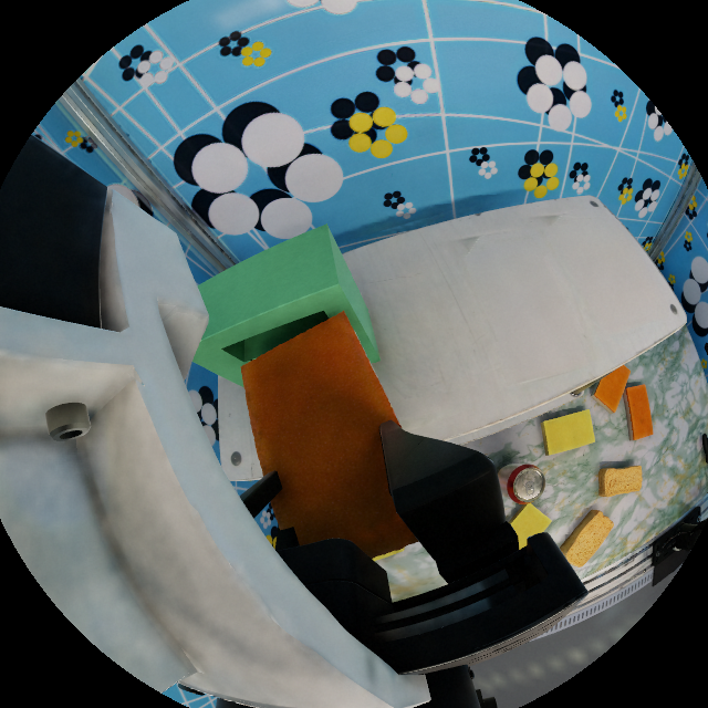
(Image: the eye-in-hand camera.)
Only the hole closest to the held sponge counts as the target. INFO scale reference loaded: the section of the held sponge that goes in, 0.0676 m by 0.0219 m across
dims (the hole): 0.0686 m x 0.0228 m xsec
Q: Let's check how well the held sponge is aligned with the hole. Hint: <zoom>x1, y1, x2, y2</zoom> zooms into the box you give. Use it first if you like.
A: <zoom>140, 190, 510, 560</zoom>
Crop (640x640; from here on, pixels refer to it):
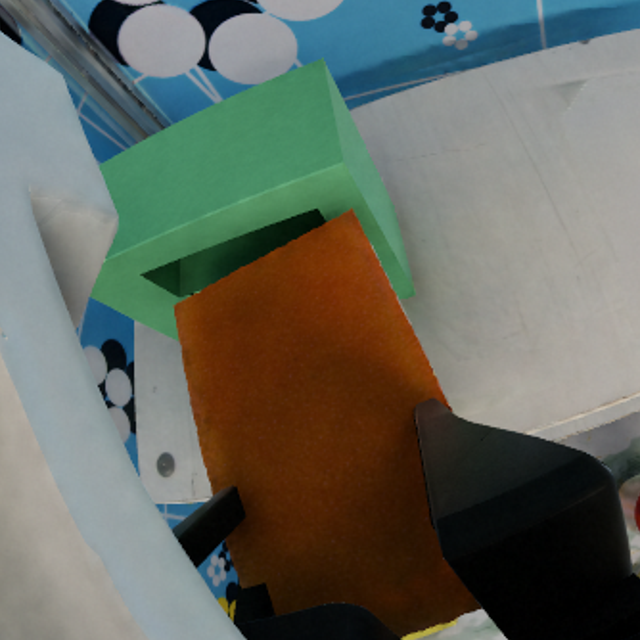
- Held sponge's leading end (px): [271, 272]
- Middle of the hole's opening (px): [237, 258]
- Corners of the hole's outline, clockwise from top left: [139, 274], [317, 207], [342, 242], [178, 298]
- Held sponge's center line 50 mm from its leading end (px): [318, 413]
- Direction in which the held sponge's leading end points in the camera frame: [-0.36, -0.80, 0.49]
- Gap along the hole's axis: 7.2 mm
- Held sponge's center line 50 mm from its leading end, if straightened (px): [288, 423]
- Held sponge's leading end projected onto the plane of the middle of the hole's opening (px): [270, 254]
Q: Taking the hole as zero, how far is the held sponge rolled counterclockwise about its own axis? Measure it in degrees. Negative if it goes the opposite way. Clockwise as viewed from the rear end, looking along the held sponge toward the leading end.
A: -1
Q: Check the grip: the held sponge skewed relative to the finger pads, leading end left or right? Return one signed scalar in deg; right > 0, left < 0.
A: 0
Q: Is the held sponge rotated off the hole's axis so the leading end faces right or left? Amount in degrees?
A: Left, 10 deg
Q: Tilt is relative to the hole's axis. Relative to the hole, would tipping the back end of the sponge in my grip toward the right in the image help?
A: No
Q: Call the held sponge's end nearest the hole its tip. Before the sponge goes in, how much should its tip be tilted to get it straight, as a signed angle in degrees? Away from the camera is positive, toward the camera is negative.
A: -6°
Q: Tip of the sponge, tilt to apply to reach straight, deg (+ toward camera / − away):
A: 6°
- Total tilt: 12 deg
